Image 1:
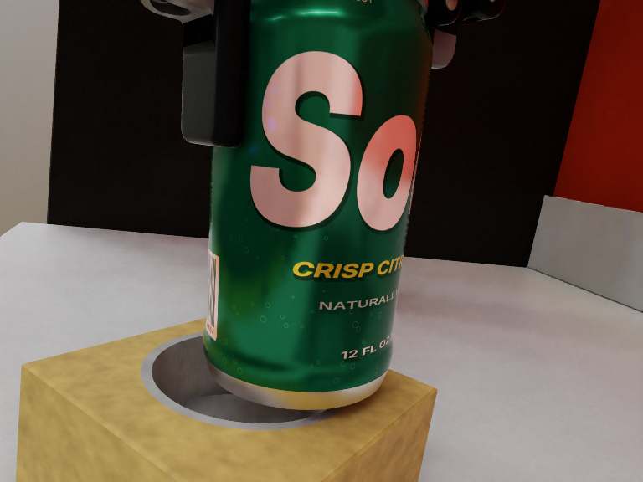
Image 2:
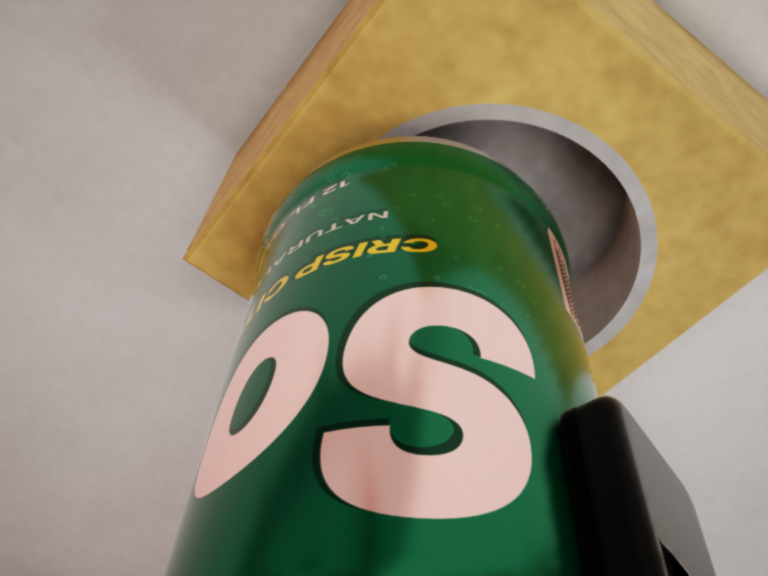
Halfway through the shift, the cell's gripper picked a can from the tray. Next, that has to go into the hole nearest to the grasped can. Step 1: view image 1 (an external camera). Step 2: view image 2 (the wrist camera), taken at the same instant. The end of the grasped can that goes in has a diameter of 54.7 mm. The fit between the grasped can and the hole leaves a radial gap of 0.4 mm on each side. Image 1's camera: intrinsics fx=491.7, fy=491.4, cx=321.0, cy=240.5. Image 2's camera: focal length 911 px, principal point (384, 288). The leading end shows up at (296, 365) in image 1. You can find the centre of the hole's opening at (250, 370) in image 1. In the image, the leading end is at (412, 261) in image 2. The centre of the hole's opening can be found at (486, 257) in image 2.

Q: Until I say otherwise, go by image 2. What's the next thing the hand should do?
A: Swing the can's back end 4° left, pivoting on its leading end. Shift the can 13 mm right. Then push it straight in.
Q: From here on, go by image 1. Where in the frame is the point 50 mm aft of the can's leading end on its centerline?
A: (311, 196)
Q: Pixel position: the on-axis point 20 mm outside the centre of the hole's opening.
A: (259, 306)
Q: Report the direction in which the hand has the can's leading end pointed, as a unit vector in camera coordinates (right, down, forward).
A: [-0.09, 0.98, 0.19]
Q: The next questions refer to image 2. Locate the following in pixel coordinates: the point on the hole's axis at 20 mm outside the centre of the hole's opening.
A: (484, 323)
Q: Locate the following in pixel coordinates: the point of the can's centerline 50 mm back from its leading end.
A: (407, 463)
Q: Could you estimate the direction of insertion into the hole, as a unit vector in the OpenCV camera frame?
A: [0.11, -0.58, 0.81]
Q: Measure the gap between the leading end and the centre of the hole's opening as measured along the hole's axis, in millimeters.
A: 4 mm
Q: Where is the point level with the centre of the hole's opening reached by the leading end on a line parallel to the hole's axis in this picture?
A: (414, 249)
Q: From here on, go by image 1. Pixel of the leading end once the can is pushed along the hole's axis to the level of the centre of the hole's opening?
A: (294, 377)
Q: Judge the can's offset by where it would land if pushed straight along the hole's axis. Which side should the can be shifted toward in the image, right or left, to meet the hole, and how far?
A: Left, 13 mm
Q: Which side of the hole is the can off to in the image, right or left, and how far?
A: Right, 13 mm
